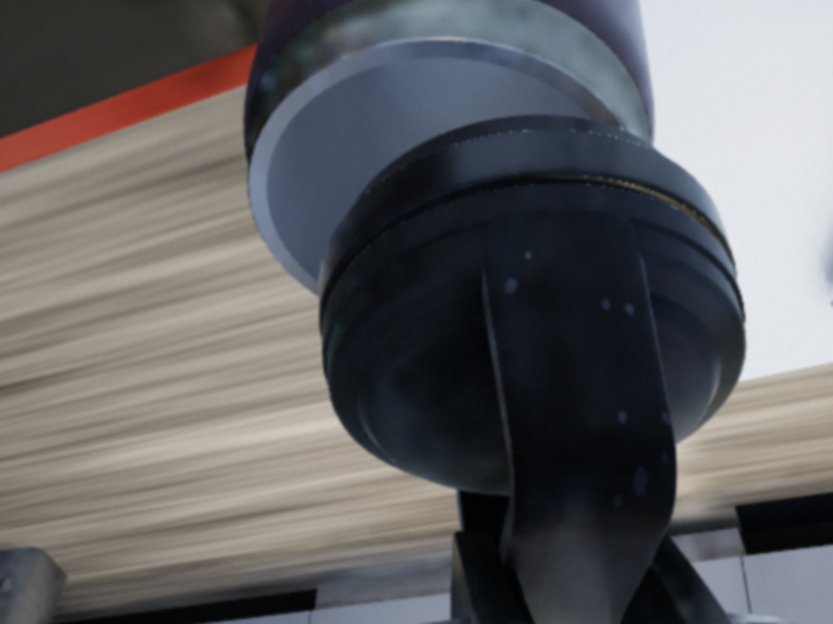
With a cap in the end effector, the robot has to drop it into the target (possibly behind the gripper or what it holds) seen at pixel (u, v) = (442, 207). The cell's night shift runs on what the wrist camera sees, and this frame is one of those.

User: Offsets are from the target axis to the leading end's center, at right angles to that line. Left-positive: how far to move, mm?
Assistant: 14.7 mm
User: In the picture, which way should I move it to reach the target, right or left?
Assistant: left
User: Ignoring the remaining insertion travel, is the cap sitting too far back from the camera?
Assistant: Yes.
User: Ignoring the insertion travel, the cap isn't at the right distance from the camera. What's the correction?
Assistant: Bring it closer to the camera.
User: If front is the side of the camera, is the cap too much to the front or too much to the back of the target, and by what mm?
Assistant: Too much to the back, 6.1 mm.
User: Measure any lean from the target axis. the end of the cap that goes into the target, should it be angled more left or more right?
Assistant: right
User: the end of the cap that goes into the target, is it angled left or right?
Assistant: left
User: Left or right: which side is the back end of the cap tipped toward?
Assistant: Right
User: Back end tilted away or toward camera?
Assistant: away
